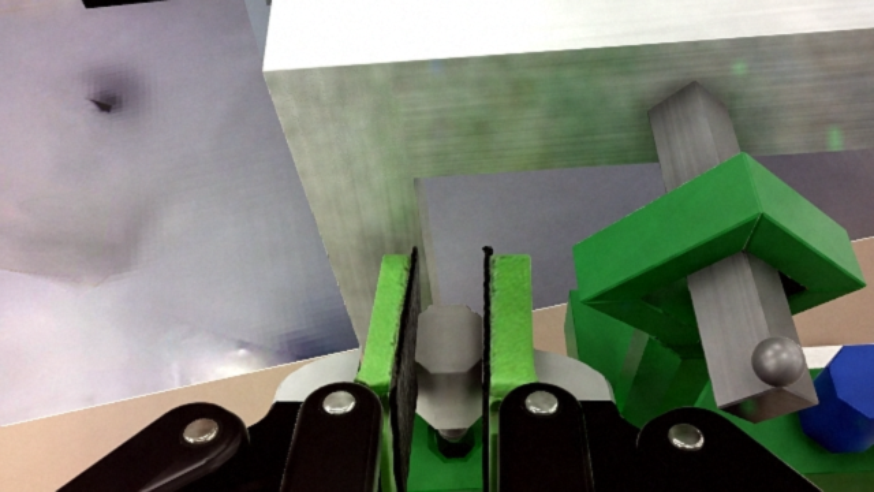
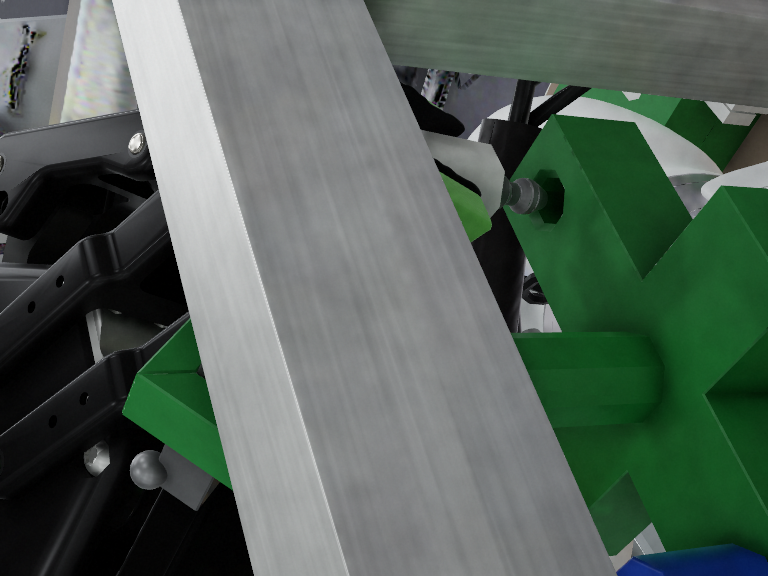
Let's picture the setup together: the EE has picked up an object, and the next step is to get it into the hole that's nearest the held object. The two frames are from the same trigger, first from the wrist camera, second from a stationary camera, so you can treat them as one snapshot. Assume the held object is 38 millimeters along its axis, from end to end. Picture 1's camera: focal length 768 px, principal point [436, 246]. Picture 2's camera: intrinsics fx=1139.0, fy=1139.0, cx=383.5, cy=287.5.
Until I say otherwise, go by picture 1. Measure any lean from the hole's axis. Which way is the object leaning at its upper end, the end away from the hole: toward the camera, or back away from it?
Back away from it
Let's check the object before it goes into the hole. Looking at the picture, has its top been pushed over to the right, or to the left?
Right
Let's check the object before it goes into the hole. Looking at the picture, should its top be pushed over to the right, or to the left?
Left
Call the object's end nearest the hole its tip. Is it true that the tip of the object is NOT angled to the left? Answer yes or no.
no
